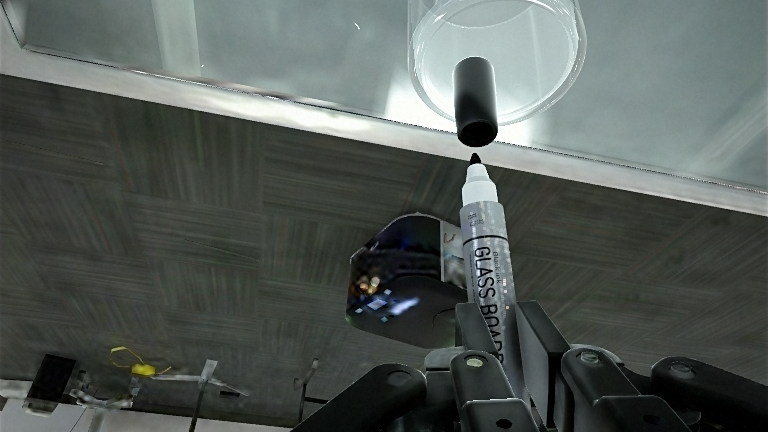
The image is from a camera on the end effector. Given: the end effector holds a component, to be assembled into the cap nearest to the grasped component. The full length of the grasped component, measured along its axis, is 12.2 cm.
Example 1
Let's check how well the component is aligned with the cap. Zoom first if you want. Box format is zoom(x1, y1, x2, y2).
zoom(390, 90, 530, 230)
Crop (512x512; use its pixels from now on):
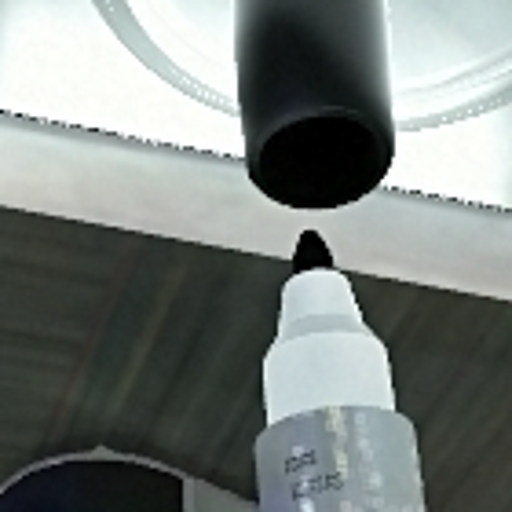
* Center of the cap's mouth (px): (319, 161)
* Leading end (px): (309, 231)
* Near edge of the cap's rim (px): (316, 116)
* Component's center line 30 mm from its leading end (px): (340, 494)
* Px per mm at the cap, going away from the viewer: 6.5
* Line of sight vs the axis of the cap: 45°
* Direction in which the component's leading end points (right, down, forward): [-0.03, -0.91, 0.42]
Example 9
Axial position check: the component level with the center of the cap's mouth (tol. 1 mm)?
No
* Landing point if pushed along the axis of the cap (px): (303, 152)
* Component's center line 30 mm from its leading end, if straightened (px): (324, 465)
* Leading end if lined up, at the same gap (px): (325, 240)
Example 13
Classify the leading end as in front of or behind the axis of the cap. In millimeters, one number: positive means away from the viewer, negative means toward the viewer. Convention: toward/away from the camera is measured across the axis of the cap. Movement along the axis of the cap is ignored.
-2
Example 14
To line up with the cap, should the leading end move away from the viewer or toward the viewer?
Away
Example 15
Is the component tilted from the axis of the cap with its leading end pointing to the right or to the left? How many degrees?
Left, 2°
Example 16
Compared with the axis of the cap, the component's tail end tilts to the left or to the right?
Right
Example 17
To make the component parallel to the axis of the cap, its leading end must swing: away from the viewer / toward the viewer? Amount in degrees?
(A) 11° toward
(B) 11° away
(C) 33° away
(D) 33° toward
B
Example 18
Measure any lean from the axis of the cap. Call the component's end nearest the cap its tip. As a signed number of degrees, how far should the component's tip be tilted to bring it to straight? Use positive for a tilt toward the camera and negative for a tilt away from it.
-11°
